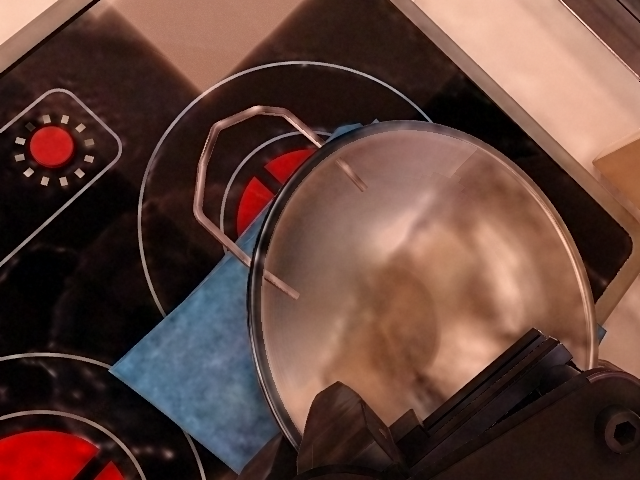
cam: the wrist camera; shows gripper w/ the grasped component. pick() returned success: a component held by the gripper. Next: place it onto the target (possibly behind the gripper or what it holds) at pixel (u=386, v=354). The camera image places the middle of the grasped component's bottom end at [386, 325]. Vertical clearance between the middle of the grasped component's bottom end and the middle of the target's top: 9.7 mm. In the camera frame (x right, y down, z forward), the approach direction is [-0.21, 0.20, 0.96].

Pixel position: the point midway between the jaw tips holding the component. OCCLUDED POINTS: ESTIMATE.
[322, 448]

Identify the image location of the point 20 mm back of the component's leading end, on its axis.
[425, 316]

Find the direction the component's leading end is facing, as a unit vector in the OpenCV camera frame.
[-0.41, 0.23, 0.88]

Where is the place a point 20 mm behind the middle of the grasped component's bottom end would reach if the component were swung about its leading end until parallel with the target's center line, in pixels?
[410, 320]

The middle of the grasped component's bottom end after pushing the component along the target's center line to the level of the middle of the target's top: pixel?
[375, 328]

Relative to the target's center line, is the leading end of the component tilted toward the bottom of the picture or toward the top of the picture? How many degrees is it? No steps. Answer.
1 degree down

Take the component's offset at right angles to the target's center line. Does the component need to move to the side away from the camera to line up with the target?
Yes

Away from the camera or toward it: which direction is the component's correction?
Away from the camera.

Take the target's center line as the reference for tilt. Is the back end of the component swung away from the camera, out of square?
Yes

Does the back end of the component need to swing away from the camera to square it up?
No
